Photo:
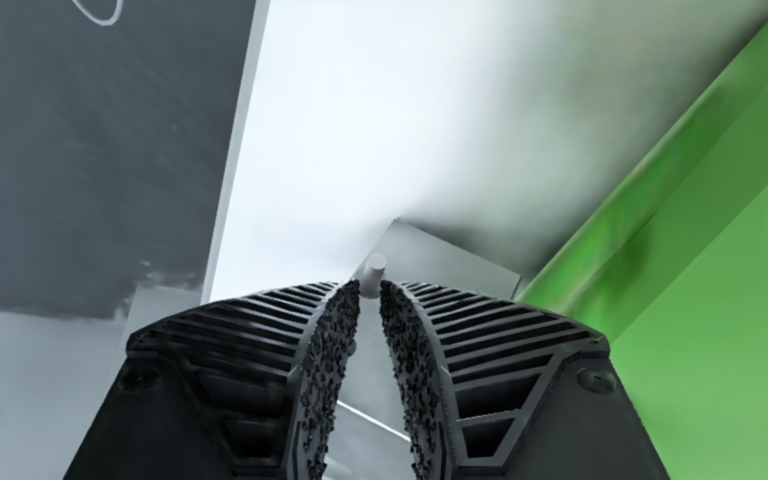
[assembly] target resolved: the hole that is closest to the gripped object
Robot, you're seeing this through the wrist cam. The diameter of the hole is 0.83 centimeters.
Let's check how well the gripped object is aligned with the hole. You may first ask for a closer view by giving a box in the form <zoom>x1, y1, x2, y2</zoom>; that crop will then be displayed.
<zoom>230, 190, 480, 440</zoom>
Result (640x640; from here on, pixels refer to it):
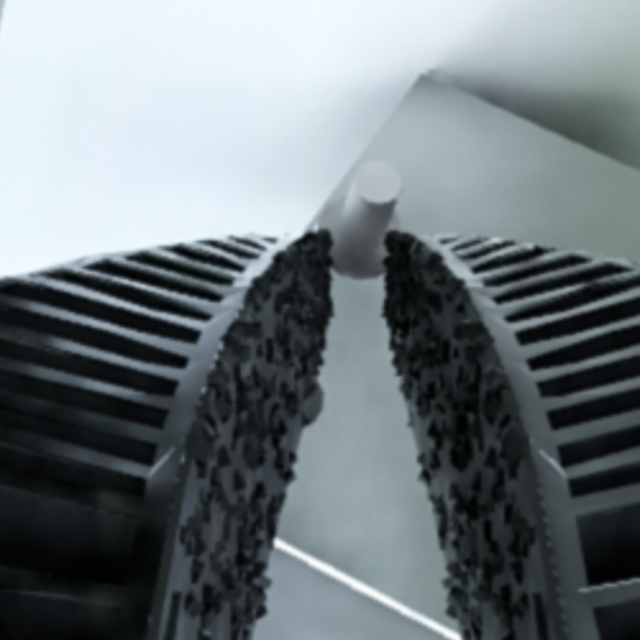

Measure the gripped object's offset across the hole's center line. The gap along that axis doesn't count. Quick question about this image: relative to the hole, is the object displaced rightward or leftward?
It's displaced rightward.

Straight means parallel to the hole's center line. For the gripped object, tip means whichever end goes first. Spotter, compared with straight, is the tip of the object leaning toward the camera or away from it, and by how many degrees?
Away from the camera, 14°

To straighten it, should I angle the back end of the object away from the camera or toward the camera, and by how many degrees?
Away from the camera, 14 degrees

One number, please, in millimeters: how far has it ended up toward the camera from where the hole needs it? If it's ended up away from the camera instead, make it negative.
+2.2 mm

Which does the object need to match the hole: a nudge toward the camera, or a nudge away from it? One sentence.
It needs a nudge away from the camera.
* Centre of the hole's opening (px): [281, 396]
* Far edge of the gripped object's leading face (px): [365, 206]
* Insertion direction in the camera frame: [-0.16, 0.70, 0.69]
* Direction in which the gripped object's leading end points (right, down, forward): [-0.17, 0.51, 0.85]
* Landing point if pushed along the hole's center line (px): [317, 422]
